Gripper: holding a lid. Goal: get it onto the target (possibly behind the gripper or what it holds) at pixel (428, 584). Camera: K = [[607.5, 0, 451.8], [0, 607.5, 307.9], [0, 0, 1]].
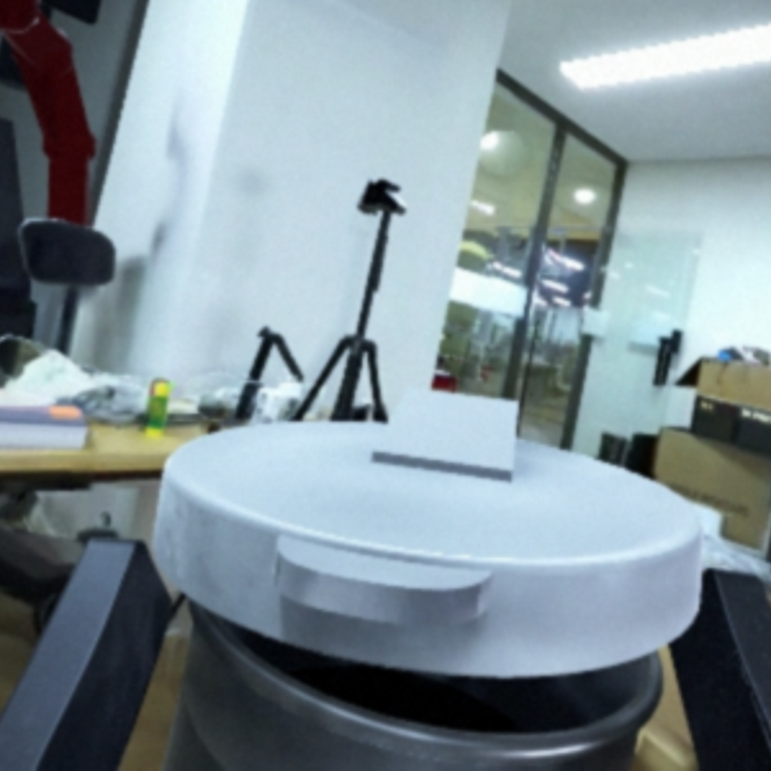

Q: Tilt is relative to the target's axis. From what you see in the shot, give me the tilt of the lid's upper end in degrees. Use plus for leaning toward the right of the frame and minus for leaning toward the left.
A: -5.1°
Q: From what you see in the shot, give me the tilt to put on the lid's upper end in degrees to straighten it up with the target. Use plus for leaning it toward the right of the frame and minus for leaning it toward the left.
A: 5.1°
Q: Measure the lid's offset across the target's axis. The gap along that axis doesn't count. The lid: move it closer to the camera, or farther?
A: Farther
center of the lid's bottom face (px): (429, 539)
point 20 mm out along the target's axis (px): (451, 477)
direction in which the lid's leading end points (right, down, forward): [-0.12, 0.99, -0.04]
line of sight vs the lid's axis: 71.4 deg
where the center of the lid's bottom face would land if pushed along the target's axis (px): (417, 599)
